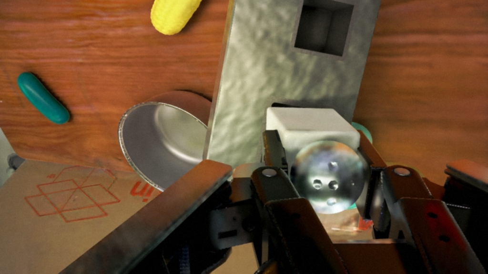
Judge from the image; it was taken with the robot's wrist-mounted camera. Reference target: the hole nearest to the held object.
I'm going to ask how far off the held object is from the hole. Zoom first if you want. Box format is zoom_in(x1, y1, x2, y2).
zoom_in(220, 50, 420, 250)
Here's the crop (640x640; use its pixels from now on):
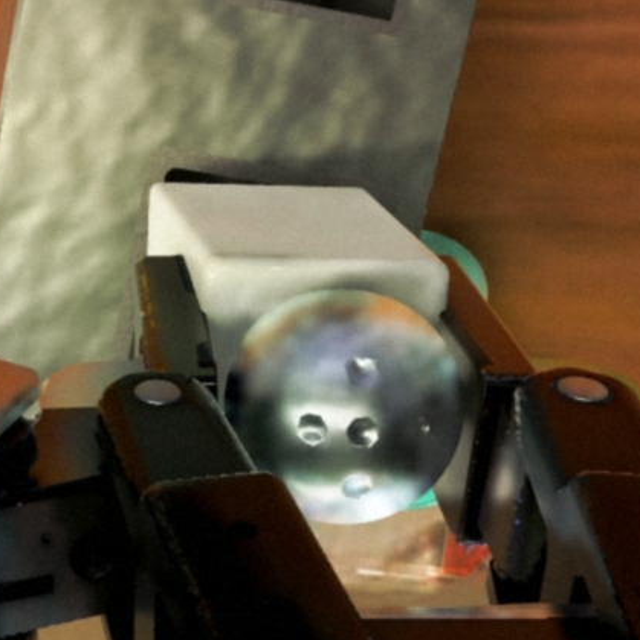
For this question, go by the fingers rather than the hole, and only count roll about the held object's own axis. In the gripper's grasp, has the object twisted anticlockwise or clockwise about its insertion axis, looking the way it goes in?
Clockwise
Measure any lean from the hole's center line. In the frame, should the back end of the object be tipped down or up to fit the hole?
down
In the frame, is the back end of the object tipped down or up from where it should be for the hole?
up
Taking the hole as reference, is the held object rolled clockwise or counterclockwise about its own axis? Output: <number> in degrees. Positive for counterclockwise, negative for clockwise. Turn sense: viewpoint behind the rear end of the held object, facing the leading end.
9
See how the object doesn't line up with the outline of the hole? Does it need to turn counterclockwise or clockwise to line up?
clockwise
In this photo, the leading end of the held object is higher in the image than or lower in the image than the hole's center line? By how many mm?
higher, 3.9 mm
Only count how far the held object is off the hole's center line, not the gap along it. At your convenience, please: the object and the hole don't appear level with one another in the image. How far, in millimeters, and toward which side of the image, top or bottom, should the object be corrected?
Toward the bottom, 3.9 mm
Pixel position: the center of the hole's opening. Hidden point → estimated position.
(251, 292)
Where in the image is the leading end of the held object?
(252, 291)
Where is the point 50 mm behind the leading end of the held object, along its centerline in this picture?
(311, 365)
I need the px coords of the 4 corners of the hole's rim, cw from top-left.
(167, 166), (380, 203), (331, 410), (123, 379)
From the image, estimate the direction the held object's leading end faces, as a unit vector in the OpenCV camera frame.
[-0.01, -0.17, 0.98]
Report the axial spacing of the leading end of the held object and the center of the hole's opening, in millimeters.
15.6 mm
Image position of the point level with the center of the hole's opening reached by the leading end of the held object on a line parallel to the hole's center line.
(230, 270)
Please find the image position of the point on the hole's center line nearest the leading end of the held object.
(275, 313)
